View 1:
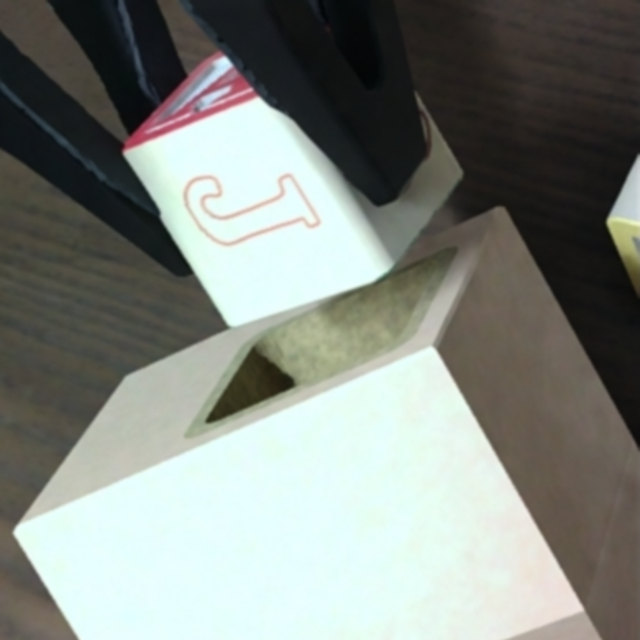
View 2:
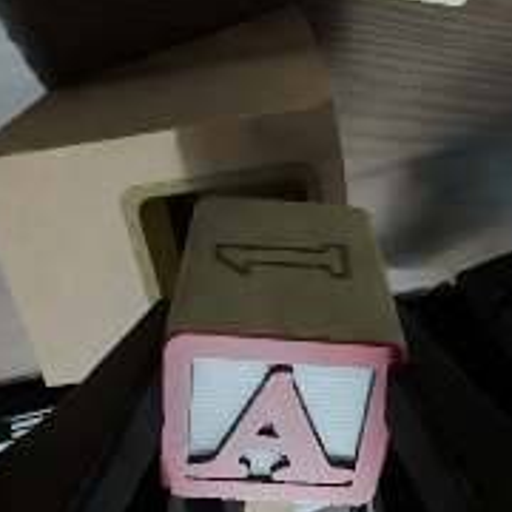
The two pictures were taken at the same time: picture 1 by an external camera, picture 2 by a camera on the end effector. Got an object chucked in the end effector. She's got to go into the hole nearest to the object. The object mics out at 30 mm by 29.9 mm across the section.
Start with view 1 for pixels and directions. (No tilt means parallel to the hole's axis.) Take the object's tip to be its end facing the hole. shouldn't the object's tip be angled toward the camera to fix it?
yes

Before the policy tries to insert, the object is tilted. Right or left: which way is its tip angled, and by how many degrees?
Right, 2 degrees

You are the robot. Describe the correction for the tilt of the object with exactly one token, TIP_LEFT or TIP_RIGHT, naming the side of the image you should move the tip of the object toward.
TIP_LEFT

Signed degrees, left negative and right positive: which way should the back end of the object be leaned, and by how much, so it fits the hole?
+2°

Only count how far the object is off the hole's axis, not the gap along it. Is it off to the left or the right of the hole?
right
